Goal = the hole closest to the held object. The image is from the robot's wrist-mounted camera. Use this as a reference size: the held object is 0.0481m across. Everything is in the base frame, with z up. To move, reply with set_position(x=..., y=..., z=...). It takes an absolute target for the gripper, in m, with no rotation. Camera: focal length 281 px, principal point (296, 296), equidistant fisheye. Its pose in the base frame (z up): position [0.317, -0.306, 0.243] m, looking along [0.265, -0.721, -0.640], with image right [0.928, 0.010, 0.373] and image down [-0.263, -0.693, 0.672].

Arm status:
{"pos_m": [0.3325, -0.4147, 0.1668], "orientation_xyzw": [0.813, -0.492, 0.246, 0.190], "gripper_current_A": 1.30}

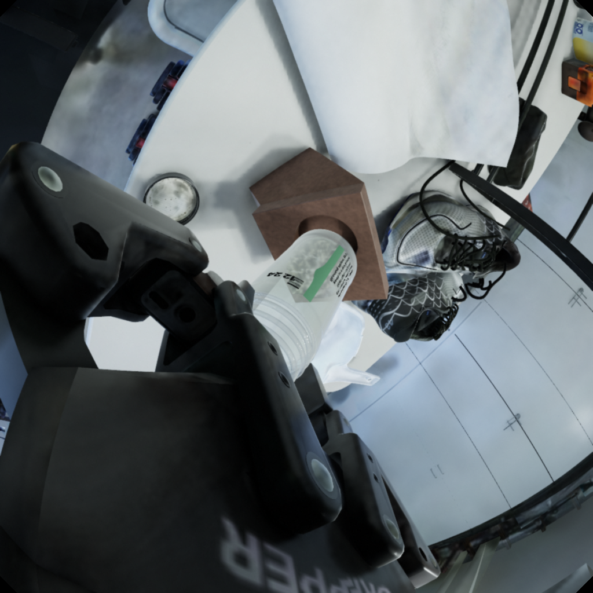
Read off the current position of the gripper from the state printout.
[0.3325, -0.4147, 0.1668]

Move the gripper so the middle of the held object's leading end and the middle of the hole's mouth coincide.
set_position(x=0.3412, y=-0.4136, z=0.1504)

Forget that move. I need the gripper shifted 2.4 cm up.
set_position(x=0.3325, y=-0.4147, z=0.1908)
